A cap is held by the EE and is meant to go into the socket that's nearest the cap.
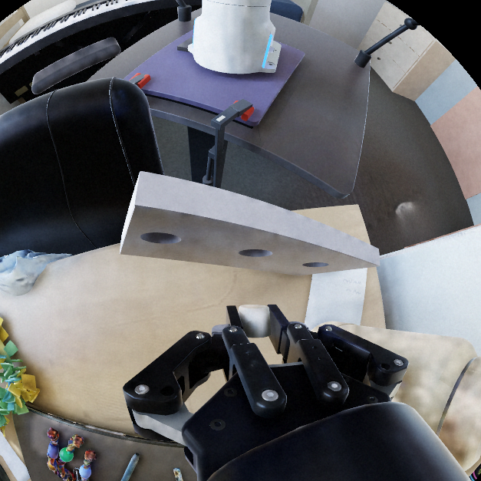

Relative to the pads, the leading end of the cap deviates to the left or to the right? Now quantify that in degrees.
right, 1°

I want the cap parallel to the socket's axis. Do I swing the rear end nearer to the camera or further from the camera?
nearer

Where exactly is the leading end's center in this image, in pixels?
(254, 306)

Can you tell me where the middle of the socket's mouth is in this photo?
(255, 253)

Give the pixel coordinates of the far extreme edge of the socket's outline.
(255, 256)

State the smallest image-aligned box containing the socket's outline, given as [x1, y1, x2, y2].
[238, 249, 272, 256]

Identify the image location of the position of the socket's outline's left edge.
(238, 253)

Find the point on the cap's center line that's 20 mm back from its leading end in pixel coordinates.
(253, 333)

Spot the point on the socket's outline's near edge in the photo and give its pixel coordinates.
(255, 249)

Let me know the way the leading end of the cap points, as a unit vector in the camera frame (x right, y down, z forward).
[0.01, -1.00, -0.01]

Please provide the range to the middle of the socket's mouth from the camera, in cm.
17.0 cm

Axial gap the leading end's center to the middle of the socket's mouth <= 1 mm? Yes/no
no

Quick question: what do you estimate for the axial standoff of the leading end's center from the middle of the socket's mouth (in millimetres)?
38.6 mm

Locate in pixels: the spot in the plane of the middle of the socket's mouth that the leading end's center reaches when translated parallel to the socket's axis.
(255, 253)
